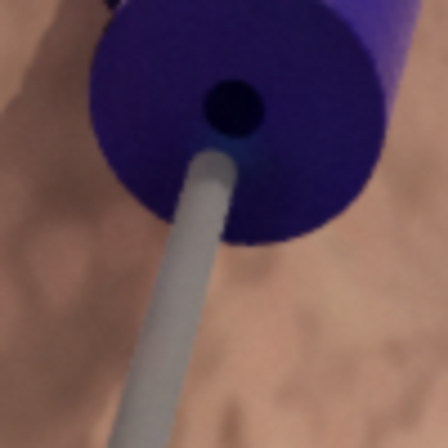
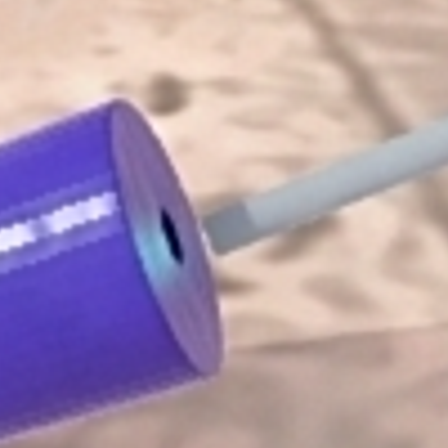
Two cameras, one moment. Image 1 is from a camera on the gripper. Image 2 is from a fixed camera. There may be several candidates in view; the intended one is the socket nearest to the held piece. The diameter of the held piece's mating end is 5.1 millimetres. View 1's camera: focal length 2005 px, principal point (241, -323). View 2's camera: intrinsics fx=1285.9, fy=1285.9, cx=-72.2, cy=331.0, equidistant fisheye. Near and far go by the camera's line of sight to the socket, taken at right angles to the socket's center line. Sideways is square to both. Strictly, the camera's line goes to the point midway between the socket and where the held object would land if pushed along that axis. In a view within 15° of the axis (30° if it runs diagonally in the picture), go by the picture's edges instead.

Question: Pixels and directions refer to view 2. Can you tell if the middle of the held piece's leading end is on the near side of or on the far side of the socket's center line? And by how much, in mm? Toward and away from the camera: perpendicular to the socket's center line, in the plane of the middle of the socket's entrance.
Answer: 6.2 mm to the far side
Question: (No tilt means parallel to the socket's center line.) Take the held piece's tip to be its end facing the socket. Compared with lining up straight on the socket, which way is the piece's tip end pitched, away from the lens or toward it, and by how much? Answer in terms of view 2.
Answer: Toward the lens, 5°
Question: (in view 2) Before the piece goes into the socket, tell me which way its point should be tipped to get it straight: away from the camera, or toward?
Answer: Away
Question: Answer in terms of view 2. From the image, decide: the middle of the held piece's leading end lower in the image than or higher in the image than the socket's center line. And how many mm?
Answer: 1.5 mm lower
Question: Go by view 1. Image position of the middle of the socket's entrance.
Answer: (234, 108)
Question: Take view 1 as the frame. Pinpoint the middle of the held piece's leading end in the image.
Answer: (213, 170)
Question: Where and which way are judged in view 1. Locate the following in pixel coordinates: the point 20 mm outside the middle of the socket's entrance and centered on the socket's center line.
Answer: (195, 195)
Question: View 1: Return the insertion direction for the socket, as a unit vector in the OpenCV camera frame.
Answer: [0.19, -0.22, 0.96]
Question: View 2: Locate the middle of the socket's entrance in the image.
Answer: (171, 236)
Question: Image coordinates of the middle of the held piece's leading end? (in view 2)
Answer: (208, 237)
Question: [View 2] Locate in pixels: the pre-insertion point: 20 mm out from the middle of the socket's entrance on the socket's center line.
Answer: (339, 179)
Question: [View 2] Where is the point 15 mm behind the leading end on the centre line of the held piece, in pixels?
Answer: (328, 189)
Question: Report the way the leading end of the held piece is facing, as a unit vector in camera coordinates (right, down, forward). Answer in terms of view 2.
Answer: [-0.88, 0.36, 0.33]
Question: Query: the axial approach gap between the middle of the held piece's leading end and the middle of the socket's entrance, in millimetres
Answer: 2.8
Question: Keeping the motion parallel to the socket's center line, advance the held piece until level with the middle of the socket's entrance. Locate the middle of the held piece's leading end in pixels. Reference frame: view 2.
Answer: (186, 245)
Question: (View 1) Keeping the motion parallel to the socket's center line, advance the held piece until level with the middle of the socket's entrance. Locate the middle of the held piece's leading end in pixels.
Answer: (218, 158)
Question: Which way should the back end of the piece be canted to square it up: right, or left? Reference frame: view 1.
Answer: It should be canted left.
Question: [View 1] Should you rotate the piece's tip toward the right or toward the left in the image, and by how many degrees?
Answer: Toward the right, 5°
